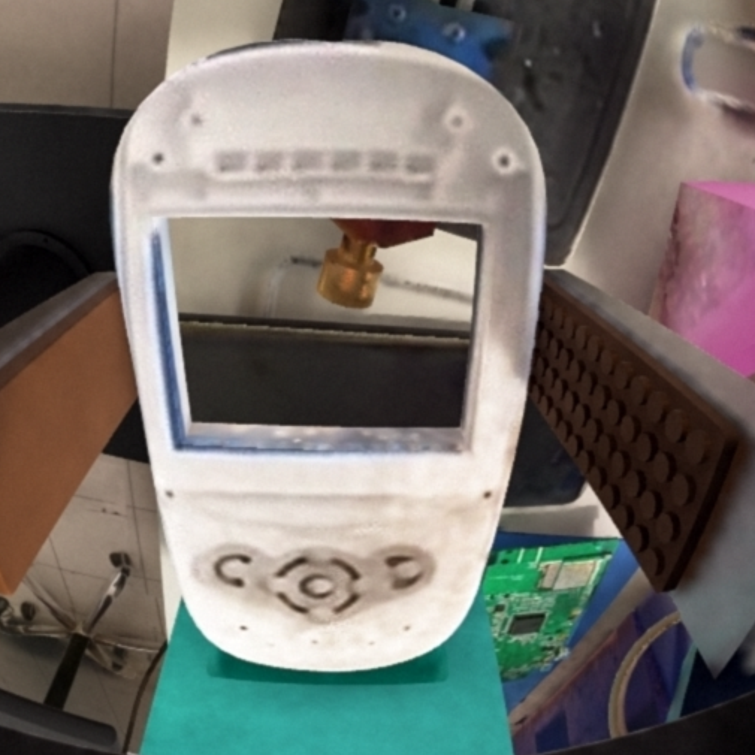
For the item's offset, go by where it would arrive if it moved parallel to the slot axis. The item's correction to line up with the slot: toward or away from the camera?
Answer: Away

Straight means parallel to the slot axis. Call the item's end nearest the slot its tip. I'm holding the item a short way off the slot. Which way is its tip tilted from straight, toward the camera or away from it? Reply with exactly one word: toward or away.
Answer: toward

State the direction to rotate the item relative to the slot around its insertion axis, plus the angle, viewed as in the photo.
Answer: clockwise, 2°
